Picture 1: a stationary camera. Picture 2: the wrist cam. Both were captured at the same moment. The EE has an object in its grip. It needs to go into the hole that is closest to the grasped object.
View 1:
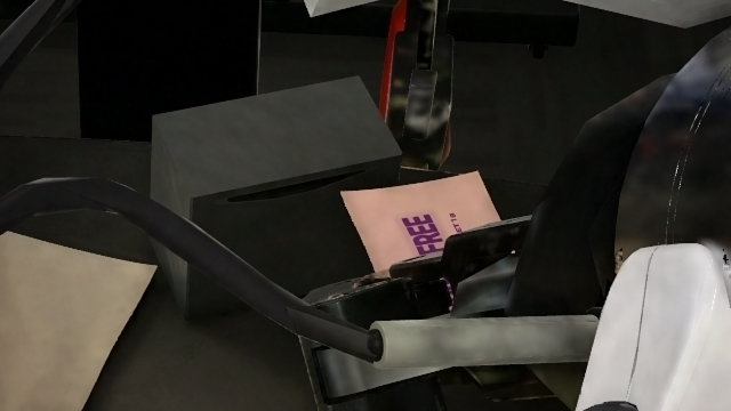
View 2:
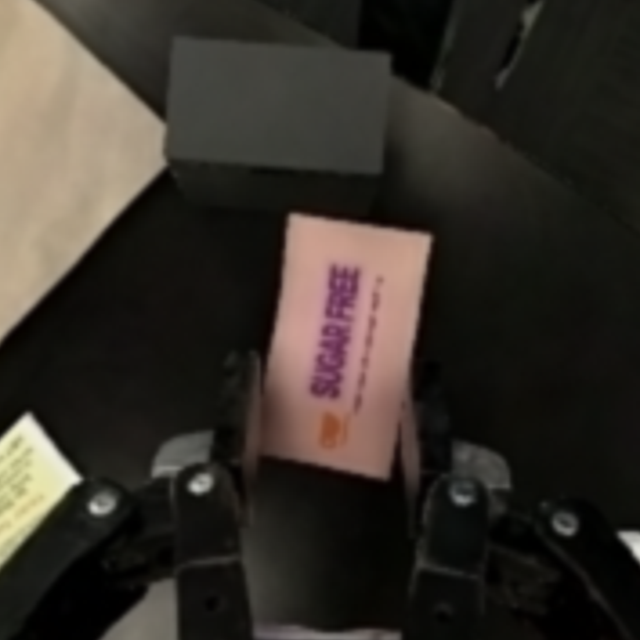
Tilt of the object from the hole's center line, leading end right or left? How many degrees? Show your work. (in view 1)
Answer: Leading end at [408, 182]
20 mm back along its center line: [434, 240]
If it were straight, that would be at [440, 238]
The difference has a component of 6.1 px left
At about 4.18 px/mm, that's 6.1 / 4.18 = 1.5 mm
Its rear end leans asin(1.5 / 20) = 4° that way, so its leading end points right
=> Right, 4°
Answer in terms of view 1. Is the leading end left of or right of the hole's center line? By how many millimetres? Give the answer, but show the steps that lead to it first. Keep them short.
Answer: Leading end at [408, 182], hole at [296, 189]
Gap along the axis ≈ 13.6 mm
Pushed straight in, it lands at [388, 146]
Its miss has a component of 101.2 px right
Scale that way ≈ 4.03 px/mm
Offset = 101.2 / 4.03 = 25.1 mm
=> Right, 25.1 mm
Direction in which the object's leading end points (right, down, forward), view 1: [-0.29, -0.69, 0.66]
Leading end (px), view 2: [360, 223]
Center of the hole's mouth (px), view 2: [271, 171]
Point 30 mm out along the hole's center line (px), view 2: [261, 286]
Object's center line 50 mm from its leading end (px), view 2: [328, 422]
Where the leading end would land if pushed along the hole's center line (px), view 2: [365, 169]
